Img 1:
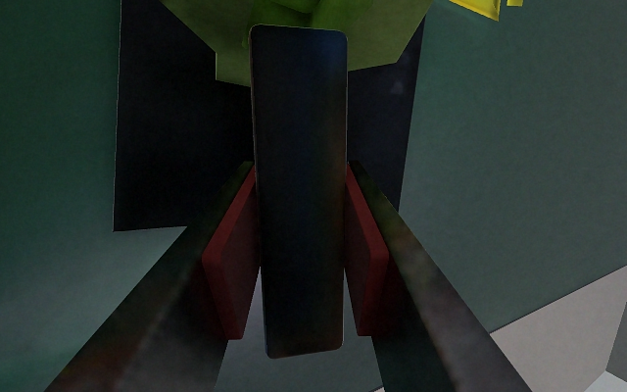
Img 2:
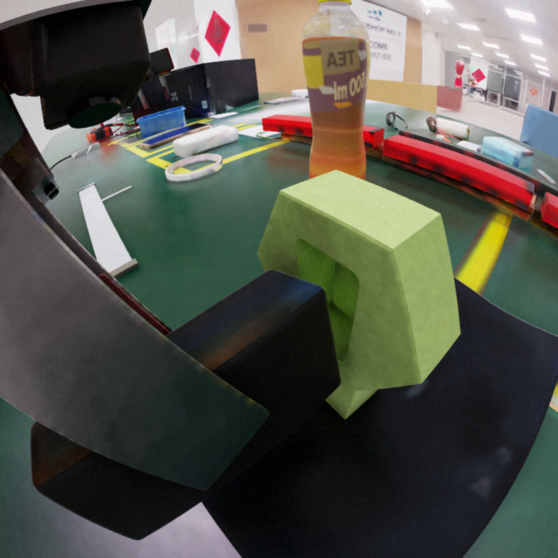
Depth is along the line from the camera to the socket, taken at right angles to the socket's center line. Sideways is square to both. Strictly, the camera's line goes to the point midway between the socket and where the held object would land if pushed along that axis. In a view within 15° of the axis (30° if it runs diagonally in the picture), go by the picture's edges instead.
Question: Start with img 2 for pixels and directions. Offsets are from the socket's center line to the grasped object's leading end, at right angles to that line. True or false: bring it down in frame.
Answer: False
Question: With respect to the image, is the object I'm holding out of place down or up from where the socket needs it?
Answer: down
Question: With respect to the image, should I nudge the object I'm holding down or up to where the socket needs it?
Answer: up
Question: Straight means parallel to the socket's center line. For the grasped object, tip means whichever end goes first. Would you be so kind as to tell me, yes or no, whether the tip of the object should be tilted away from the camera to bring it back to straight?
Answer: No
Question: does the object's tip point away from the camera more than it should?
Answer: yes
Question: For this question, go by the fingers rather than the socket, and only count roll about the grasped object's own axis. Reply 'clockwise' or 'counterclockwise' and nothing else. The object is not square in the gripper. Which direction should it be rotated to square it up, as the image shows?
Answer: counterclockwise
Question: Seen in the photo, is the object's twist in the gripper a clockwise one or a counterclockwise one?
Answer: It's a clockwise twist.
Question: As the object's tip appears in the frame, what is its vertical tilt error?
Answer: Tip tilted up
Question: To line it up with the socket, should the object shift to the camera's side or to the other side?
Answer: the camera's side
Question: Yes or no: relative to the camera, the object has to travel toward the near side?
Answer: Yes
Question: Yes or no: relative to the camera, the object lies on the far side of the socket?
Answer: Yes
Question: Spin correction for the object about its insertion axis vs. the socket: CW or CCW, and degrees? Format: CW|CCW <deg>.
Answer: CW 15
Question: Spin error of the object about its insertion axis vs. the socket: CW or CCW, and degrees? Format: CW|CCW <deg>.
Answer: CCW 15
